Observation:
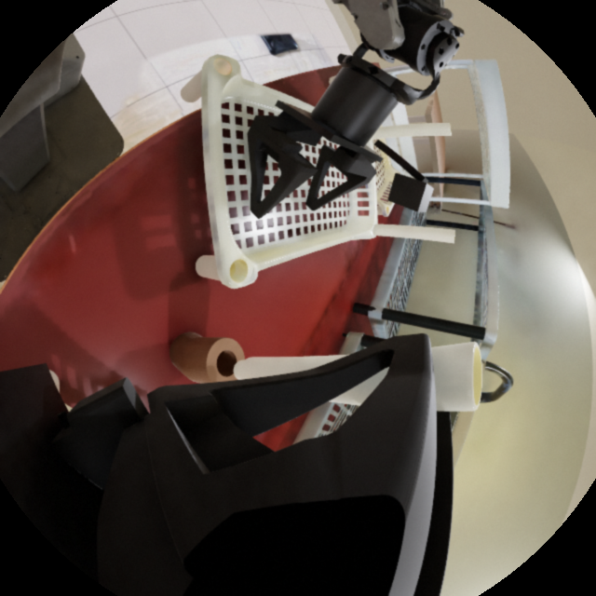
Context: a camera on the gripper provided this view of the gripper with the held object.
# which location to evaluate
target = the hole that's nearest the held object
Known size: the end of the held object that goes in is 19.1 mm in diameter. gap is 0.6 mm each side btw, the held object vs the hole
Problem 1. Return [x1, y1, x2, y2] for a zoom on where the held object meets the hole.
[180, 300, 320, 440]
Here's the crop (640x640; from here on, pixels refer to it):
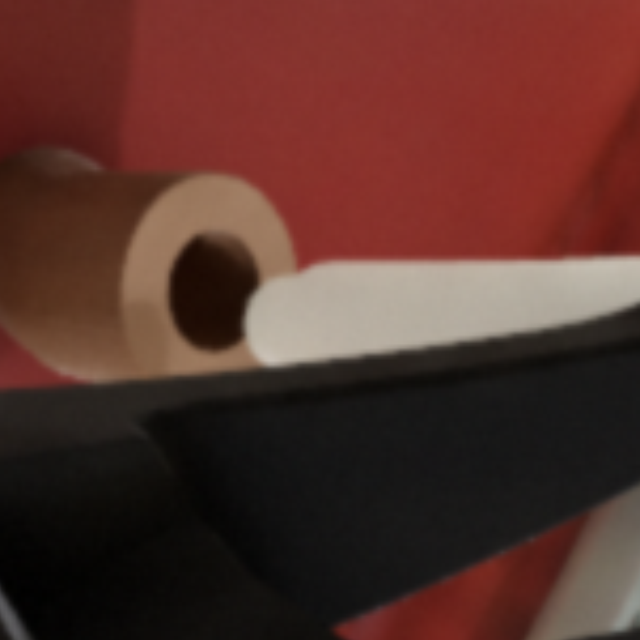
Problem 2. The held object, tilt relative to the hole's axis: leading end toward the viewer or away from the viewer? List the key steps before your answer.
Leading end at [288, 323]
30 mm back along its center line: [388, 335]
If it were straight, that would be at [442, 340]
The difference has a component of 45.2 px toward the viewer
At about 4.7 px/mm, that's 45.2 / 4.7 = 9.6 mm
Its rear end leans asin(9.6 / 30) = 19° that way, so its leading end points away from the viewer
So: Away
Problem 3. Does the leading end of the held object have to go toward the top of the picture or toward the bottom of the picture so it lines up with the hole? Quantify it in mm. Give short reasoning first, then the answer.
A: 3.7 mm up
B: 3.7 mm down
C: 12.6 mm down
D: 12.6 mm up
Leading end at [288, 323], hole at [215, 291]
Gap along the axis ≈ 18.3 mm
Pushed straight in, it lands at [211, 313]
Its miss has a component of 22.1 px toward the bottom of the picture
Scale that way ≈ 6.01 px/mm
Offset = 22.1 / 6.01 = 3.7 mm
So: A
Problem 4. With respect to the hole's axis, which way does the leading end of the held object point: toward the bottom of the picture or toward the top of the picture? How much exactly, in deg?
0°
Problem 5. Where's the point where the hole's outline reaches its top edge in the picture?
[222, 230]
